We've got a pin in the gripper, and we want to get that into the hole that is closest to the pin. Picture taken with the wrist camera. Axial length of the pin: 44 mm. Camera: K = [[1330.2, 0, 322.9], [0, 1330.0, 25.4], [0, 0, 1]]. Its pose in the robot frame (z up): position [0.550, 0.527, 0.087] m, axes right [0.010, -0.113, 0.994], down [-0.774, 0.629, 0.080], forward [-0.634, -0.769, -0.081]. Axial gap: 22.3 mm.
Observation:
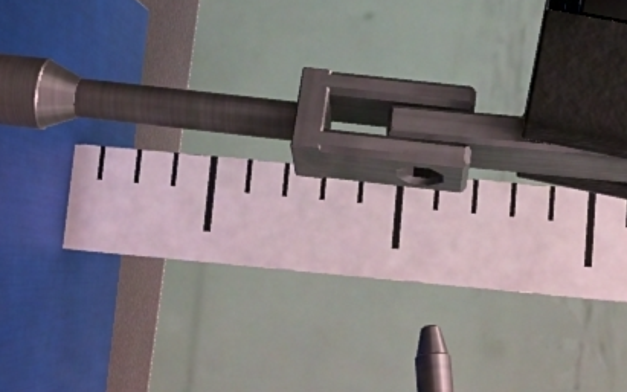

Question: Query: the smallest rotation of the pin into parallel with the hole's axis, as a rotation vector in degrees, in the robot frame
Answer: [-9, -4, 0]

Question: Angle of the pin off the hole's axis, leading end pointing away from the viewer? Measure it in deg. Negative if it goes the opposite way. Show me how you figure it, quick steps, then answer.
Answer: If it were straight, the pin would be seen about 75° from end-on
It's seen about 76° from end-on
Its rear end leans 76 - 75 = 1° away from the viewer, so its leading end points toward the viewer
So: -1

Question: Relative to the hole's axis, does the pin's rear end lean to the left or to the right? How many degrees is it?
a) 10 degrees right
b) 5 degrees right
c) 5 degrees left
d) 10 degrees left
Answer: a

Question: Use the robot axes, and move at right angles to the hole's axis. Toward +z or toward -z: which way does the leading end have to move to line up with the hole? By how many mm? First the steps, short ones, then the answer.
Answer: Move to the right ≈ -3.7 mm, along [-0.01, 0.03, 1.00]
Move away from the viewer ≈ 0.3 mm, along [-0.92, -0.39, 0.00]
z: -3.7 × 1.0 + 0.3 × 0.0 = -3.7 mm
So: -z, 3.7 mm

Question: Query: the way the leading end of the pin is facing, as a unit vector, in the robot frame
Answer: [0.39, -0.91, -0.15]

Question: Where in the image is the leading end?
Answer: (430, 326)

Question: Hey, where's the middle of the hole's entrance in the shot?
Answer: (420, 175)

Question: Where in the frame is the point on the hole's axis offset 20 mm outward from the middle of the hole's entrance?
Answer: (405, 308)

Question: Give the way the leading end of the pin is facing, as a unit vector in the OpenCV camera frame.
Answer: [-0.04, -0.89, 0.46]

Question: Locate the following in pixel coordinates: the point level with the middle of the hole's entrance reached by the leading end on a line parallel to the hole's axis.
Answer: (445, 177)

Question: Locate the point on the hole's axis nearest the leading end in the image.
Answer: (403, 324)
